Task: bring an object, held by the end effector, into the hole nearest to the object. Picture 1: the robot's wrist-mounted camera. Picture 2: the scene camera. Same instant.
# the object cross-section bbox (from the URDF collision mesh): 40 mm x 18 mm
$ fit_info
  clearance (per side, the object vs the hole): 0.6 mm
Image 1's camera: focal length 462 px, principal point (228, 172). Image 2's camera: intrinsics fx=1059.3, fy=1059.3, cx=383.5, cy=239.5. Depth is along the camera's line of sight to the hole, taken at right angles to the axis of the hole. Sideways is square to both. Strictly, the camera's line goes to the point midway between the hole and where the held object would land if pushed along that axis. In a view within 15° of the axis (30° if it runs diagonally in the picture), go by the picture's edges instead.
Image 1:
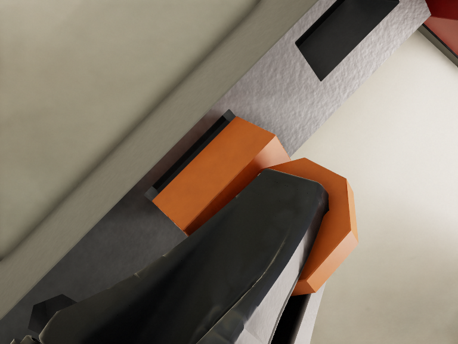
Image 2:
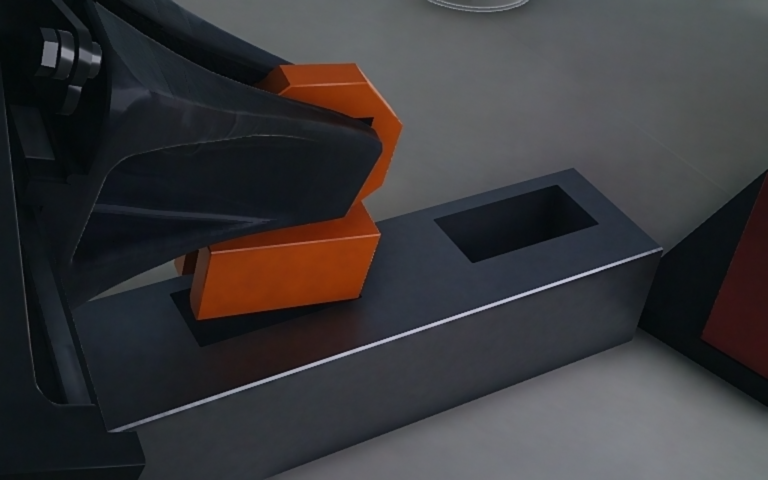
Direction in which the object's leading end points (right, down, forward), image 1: [-0.55, -0.36, 0.75]
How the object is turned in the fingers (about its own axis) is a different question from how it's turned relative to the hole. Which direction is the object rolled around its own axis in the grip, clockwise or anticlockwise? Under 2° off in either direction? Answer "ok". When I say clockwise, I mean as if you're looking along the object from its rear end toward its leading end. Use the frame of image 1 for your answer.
ok
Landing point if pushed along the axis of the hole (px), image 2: (266, 295)
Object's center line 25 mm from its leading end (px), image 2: (289, 201)
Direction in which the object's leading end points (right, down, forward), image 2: [-0.26, 0.72, 0.65]
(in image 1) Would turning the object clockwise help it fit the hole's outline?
No.
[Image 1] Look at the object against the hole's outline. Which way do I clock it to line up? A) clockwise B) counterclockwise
B
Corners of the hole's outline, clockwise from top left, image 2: (169, 293), (326, 249), (362, 297), (200, 347)
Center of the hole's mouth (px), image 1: (203, 168)
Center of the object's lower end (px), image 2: (267, 281)
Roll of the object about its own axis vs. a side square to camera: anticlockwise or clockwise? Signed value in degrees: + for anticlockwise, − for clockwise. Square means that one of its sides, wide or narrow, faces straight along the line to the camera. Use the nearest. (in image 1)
-12
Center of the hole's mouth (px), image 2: (267, 295)
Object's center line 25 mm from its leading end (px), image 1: (251, 204)
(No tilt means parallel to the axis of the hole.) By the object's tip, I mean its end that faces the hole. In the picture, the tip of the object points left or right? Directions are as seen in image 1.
left
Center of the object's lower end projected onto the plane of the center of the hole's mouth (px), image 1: (203, 168)
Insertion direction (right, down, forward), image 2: [-0.10, 0.77, 0.63]
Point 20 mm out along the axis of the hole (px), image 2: (269, 230)
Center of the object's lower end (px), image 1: (208, 173)
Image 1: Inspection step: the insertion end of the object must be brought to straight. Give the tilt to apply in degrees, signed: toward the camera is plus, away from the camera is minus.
-6°
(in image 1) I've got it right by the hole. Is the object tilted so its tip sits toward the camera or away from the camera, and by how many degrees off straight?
Tip toward the camera, 6°
